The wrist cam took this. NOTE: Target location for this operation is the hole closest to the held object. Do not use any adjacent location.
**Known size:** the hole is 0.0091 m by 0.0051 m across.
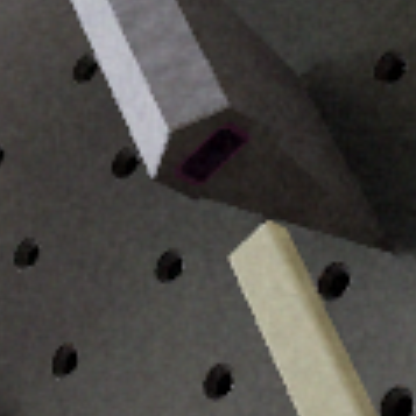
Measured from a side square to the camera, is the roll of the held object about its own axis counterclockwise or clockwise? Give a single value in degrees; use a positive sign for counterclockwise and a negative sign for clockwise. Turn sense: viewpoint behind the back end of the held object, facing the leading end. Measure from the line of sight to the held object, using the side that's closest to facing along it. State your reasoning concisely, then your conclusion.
Across its leading end, its midline runs from (235,261) to (277,220)
Square to the camera, that would run from (227,254) to (284,227)
So it's rolled about 27° counterclockwise
Final answer: 27
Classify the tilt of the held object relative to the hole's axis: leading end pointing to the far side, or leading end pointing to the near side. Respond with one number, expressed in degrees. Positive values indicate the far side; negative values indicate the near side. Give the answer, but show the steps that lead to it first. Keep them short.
Leading end at (256,241)
20 mm back along its center line: (310,357)
If it were straight, that would be at (313,357)
The difference has a component of 1.7 px to the near side
At about 4.82 px/mm, that's 1.7 / 4.82 = 0.4 mm
Its back end leans asin(0.4 / 20) = 1° that way, so its leading end points to the far side
Final answer: 1
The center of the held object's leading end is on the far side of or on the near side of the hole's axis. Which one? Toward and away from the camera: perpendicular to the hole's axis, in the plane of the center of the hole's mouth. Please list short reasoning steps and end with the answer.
Leading end at (256,241), hole at (212,154)
Gap along the axis ≈ 21.2 mm
Pushed straight in, it lands at (202,131)
Its miss has a component of 25.7 px to the near side
Scale that way ≈ 4.93 px/mm
Offset = 25.7 / 4.93 = 5.2 mm
Final answer: Near side
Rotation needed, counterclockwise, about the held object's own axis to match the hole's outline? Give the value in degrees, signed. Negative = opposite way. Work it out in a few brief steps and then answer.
Across its leading end, its midline runs from (235,261) to (277,220)
Matched to the hole, that would run from (234,261) to (278,221)
So it's rolled about 1° counterclockwise
Final answer: -1
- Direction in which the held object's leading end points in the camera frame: [-0.35, -0.63, 0.69]
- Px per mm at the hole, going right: 7.3
